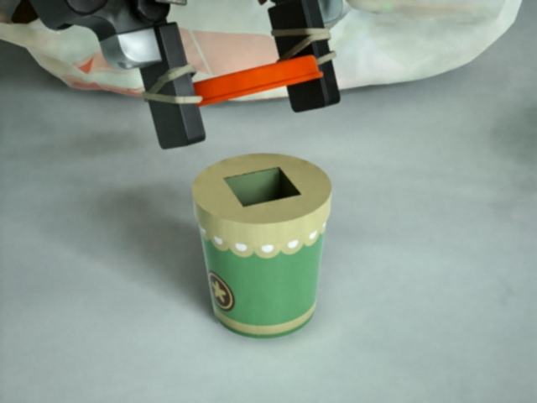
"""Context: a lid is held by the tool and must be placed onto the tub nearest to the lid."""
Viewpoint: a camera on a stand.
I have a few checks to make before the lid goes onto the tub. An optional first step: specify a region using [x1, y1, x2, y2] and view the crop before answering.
[130, 30, 390, 290]
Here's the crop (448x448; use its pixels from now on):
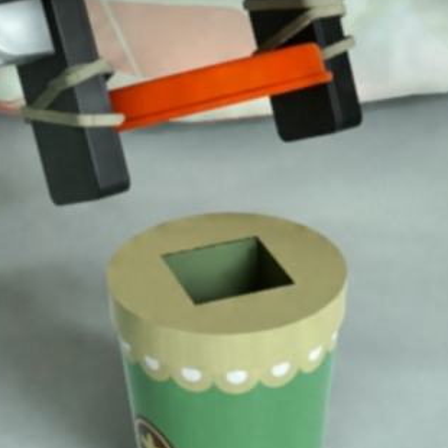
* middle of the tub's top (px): (226, 269)
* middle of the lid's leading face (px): (201, 111)
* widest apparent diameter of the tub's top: 238 px
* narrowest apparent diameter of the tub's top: 121 px
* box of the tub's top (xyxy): [107, 212, 345, 333]
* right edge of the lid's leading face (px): (332, 79)
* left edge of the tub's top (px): (105, 272)
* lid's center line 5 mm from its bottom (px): (195, 85)
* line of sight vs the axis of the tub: 60 degrees
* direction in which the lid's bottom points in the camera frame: [0.23, 0.96, 0.13]
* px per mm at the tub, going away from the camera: 2.6
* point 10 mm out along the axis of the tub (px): (225, 223)

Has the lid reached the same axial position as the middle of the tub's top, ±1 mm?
no
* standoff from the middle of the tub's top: 27 mm
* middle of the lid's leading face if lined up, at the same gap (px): (224, 142)
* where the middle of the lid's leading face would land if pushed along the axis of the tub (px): (204, 234)
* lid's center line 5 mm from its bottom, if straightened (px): (200, 87)

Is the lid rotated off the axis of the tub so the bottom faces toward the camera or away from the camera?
toward

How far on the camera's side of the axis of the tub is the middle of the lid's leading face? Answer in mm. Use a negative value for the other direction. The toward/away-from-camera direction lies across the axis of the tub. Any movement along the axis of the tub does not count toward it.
-14

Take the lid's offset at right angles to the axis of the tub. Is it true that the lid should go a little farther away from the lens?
No

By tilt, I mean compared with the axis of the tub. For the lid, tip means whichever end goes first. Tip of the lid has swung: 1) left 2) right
2

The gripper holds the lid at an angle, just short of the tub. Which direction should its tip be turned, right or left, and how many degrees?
Left, 12 degrees
